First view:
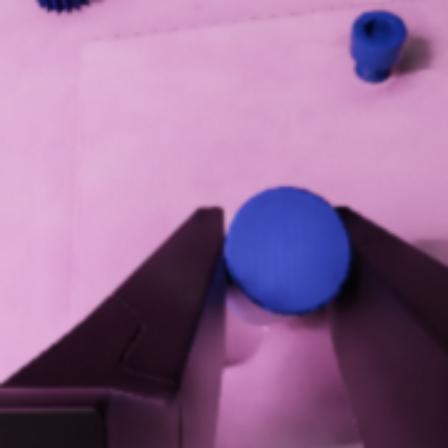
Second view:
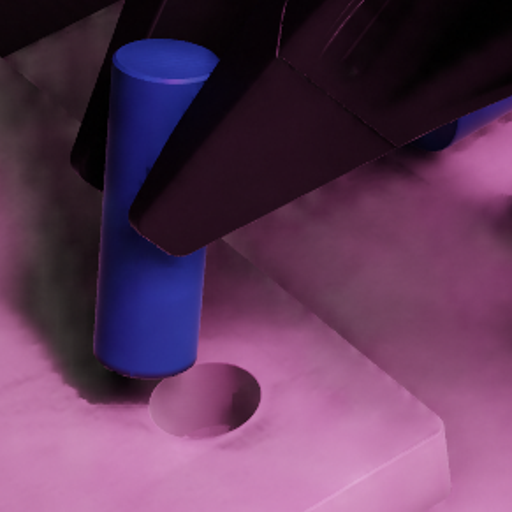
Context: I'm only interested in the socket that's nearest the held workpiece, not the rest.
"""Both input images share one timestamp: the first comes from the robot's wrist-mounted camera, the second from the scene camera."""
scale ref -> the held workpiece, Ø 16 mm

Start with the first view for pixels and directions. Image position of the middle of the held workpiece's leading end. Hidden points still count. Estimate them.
(260, 282)
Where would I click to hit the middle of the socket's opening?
(223, 321)
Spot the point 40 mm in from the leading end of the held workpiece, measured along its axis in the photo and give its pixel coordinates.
(281, 257)
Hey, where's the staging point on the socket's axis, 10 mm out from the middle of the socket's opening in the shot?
(219, 303)
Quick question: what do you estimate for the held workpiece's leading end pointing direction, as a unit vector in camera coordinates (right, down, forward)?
[0.00, 0.35, 0.94]
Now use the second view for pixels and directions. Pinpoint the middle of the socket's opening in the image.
(204, 399)
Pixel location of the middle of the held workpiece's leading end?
(145, 355)
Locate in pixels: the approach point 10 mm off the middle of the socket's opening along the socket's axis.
(195, 350)
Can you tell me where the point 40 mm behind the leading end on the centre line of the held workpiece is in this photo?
(162, 117)
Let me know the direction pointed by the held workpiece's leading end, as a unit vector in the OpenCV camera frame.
[-0.08, 0.89, 0.44]
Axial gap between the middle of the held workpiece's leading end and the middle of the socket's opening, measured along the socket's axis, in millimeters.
6.4 mm
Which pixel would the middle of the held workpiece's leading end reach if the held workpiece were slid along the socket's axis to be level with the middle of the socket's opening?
(151, 386)
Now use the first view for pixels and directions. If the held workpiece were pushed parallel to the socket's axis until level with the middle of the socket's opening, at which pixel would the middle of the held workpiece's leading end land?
(261, 294)
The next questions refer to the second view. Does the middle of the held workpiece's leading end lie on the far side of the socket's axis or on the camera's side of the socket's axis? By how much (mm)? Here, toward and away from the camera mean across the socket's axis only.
Far side, 5.4 mm
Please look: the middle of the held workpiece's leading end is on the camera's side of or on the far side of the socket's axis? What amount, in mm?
Far side, 5.4 mm
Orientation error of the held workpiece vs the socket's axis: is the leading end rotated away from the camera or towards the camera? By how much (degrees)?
Towards, 10.7°
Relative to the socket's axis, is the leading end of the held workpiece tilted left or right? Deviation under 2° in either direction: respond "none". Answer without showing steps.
Left
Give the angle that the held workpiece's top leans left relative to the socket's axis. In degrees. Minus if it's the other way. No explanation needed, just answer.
-13.8
